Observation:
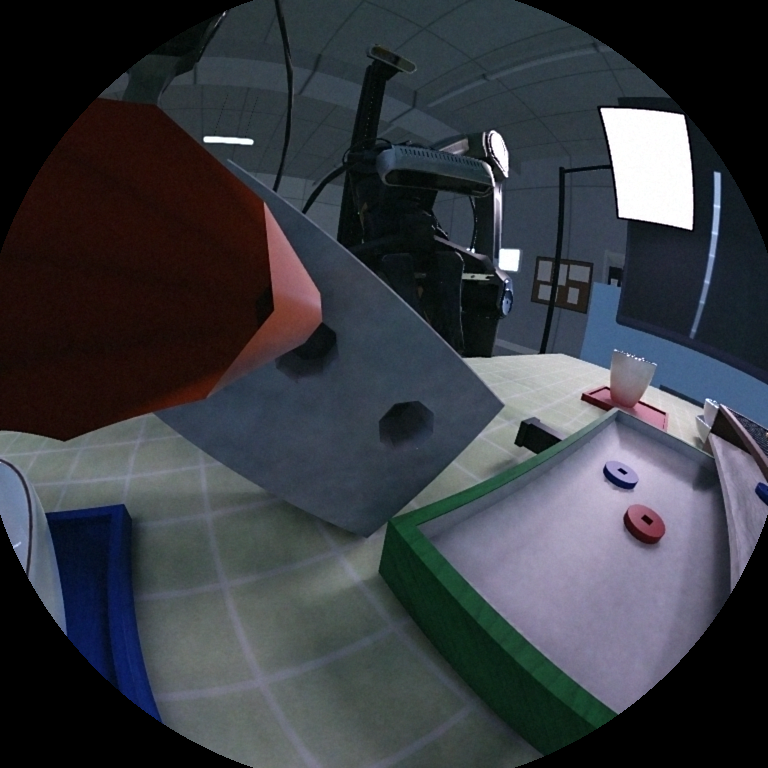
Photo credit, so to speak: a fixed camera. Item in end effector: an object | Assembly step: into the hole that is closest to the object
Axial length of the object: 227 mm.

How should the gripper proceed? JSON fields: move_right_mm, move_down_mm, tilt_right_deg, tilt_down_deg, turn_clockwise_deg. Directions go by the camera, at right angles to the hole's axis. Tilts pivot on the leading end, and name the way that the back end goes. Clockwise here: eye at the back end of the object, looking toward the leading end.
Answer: {"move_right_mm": 2.8, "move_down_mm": 12.2, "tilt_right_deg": 2, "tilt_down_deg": 8, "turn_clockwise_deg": 0}
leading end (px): (288, 311)
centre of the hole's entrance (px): (305, 351)
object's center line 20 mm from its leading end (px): (266, 305)
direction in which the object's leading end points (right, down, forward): [-0.16, -0.21, 0.97]
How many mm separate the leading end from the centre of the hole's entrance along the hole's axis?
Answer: Unclear when looking along the axis: probably 8 to 19 mm. A look from the side would settle it.
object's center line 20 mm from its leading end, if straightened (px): (272, 322)
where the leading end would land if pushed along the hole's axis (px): (292, 308)
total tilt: 9°
